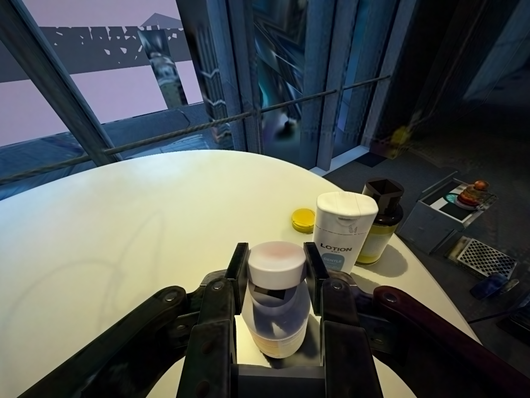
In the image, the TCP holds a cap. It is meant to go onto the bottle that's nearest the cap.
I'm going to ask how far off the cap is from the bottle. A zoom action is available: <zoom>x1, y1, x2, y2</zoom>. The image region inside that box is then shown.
<zoom>230, 210, 330, 310</zoom>
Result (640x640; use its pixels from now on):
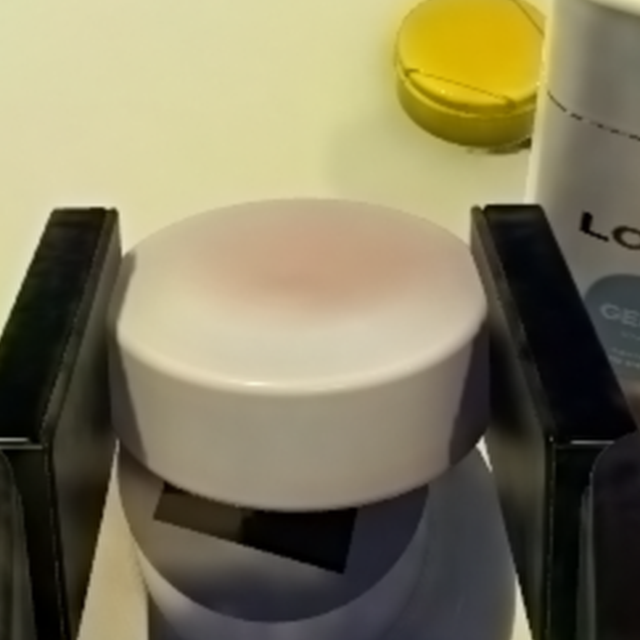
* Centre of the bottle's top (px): [272, 449]
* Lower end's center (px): [299, 384]
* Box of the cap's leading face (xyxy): [108, 290, 497, 516]
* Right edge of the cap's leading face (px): [491, 373]
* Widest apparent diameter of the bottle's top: 315 px
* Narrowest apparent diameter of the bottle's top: 307 px
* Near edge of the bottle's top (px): [288, 622]
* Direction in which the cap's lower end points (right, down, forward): [0.06, 0.98, 0.18]
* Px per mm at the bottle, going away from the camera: 8.9
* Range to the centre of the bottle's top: 14.0 cm
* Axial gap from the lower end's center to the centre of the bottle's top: 13 mm
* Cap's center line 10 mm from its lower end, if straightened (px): [295, 332]
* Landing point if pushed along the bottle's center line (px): [305, 444]
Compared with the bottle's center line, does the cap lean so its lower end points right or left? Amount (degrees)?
3° left
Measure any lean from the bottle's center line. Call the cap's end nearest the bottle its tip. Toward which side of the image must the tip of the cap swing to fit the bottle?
Right
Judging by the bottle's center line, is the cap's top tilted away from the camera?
Yes
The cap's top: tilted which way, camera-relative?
Away from the camera.
